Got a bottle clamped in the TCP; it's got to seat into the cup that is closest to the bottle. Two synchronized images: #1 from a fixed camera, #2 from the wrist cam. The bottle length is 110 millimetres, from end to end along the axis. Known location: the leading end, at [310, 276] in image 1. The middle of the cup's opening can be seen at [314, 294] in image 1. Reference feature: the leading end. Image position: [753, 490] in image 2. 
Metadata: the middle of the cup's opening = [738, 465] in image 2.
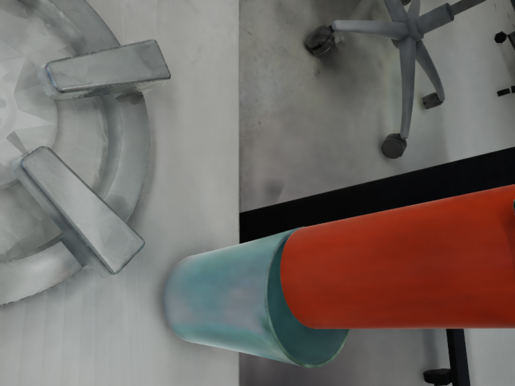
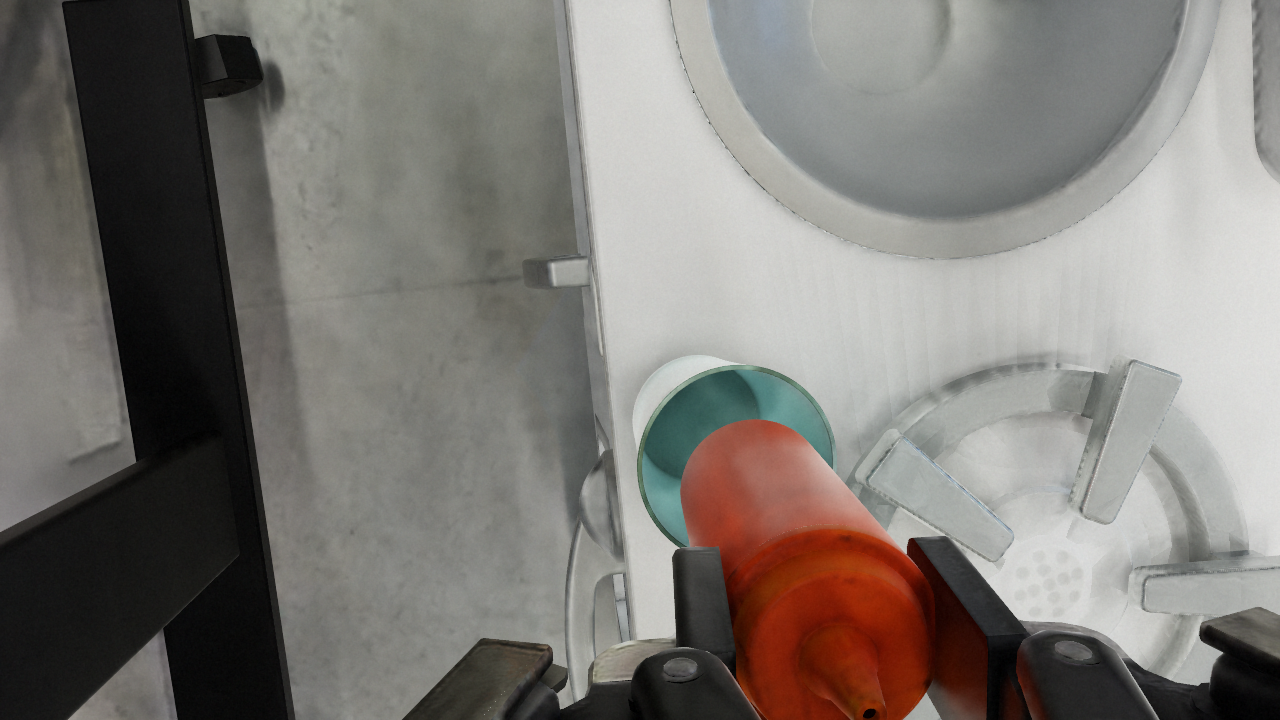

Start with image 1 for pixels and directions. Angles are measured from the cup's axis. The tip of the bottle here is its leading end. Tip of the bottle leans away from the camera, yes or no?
No

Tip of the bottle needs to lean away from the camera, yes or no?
Yes

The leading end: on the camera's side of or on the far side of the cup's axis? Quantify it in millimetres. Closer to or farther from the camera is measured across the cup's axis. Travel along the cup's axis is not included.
2 mm to the camera's side

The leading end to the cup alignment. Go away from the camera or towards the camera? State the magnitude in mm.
2 mm away

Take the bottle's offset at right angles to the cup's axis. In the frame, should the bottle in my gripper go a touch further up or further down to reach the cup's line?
down

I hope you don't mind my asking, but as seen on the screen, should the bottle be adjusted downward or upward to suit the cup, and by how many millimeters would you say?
Downward, 6 mm
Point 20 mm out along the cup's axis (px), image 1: [363, 292]
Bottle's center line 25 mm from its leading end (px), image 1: [377, 269]
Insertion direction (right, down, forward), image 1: [-0.68, 0.19, 0.70]
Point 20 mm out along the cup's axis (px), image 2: [755, 485]
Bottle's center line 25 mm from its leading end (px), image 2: [769, 522]
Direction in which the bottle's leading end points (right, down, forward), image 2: [-0.03, -0.15, 0.99]
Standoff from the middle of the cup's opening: 1 mm
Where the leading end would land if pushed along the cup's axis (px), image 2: [752, 489]
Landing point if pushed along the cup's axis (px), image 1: [308, 276]
